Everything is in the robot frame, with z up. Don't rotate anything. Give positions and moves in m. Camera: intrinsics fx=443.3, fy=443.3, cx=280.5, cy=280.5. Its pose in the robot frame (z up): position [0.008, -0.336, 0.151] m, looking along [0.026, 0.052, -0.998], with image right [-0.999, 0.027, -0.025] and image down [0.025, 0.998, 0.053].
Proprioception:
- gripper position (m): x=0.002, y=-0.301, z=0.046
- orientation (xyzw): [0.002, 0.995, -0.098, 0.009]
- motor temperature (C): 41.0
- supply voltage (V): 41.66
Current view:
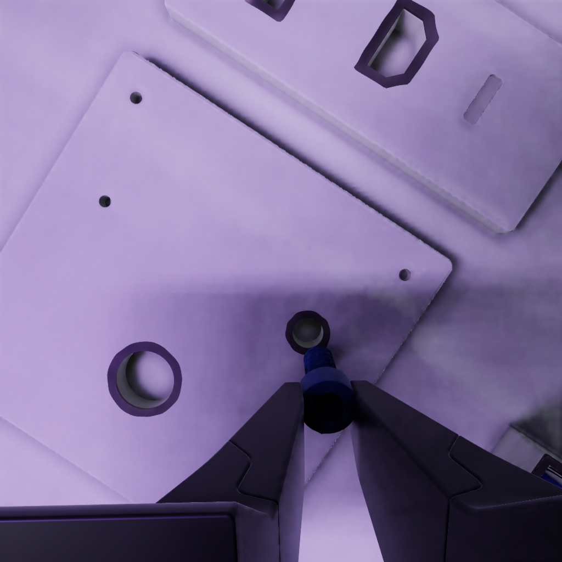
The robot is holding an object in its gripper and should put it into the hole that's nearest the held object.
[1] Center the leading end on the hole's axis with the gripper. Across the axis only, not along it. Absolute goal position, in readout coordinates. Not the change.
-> x=0.005, y=-0.308, z=0.046

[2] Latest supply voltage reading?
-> 41.66 V
